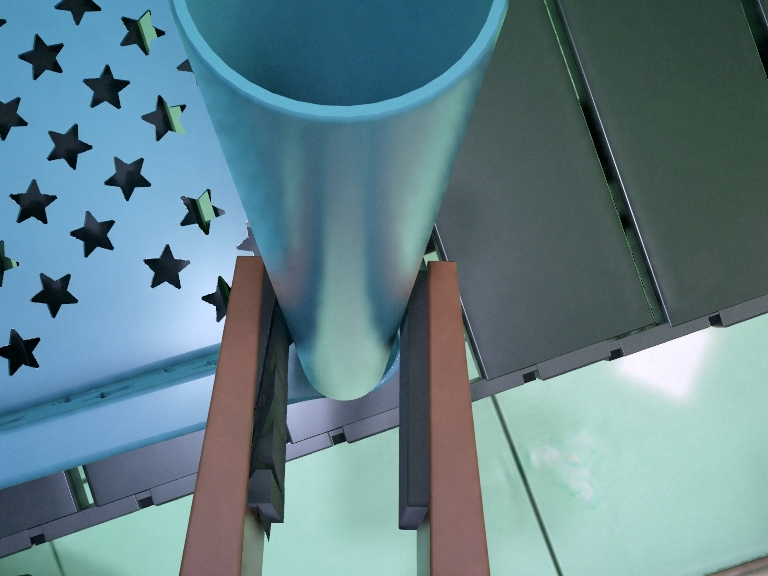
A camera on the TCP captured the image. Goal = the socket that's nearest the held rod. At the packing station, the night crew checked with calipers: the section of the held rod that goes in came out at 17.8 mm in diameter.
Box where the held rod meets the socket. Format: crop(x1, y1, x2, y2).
crop(200, 220, 480, 500)
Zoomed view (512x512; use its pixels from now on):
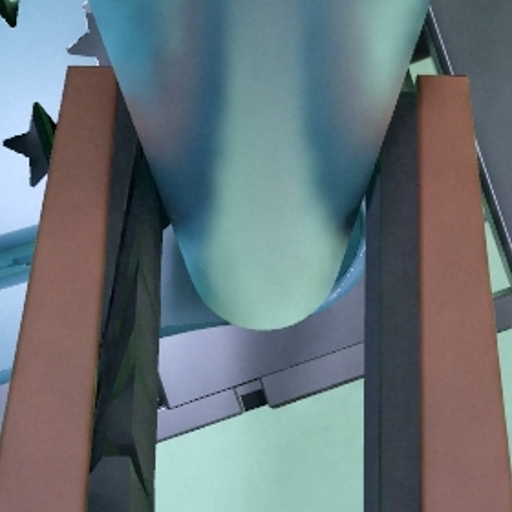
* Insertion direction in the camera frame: [-0.05, 0.04, 1.00]
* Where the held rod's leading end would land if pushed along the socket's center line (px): (264, 253)
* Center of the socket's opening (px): (280, 224)
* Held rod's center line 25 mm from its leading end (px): (263, 209)
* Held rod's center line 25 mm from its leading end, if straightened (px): (263, 268)
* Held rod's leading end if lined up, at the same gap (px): (281, 225)
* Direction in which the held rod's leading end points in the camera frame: [-0.04, 0.27, 0.96]

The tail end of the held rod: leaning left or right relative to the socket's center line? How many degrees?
0.1 degrees left
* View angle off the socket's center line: 1.7 degrees

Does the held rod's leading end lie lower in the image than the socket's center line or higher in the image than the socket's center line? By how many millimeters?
3.6 mm lower

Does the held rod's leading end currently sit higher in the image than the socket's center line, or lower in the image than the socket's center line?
Lower

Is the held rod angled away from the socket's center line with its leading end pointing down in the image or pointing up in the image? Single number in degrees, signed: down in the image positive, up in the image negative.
13.7

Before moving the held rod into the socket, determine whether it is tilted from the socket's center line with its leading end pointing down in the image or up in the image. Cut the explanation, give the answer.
Down

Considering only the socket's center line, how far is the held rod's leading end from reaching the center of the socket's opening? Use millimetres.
Hard to tell from nearly end-on: about 0 to 11 mm. A look from the side would help.
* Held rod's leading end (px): (264, 256)
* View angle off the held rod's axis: 10.9 degrees

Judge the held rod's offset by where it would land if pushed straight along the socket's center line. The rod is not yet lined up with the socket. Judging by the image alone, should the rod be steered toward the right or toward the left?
Toward the right

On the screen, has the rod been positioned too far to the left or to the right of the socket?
It has been positioned too far to the left.
